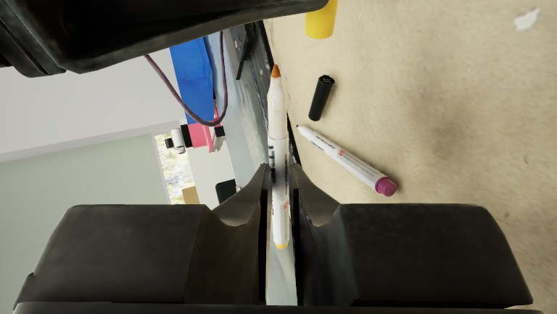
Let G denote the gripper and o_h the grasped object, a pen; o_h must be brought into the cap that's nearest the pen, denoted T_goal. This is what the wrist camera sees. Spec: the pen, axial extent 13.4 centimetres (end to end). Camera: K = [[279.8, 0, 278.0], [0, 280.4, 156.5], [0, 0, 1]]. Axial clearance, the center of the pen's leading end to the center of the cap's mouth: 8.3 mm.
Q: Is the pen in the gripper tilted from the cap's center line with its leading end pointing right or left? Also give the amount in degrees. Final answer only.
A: 0 degrees
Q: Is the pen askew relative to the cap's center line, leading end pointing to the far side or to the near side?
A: far side
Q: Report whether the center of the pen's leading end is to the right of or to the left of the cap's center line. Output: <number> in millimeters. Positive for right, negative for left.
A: -16.2
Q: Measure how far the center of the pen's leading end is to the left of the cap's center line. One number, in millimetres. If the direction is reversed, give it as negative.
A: 16.2
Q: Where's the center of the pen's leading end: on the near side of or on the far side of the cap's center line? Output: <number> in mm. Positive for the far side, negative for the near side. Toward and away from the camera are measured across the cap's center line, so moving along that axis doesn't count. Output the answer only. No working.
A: -9.1
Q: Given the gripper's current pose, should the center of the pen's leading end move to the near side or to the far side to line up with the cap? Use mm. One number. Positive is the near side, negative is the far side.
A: -9.1
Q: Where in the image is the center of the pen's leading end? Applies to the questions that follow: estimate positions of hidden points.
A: (275,64)
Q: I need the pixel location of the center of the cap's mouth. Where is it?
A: (319,31)
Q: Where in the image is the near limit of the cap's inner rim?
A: (319,38)
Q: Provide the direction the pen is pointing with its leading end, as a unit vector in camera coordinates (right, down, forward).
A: [-0.02, -0.73, -0.69]
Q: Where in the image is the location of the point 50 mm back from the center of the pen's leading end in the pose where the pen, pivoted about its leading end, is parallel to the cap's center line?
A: (279,147)
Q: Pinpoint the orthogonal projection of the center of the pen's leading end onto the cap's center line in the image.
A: (317,51)
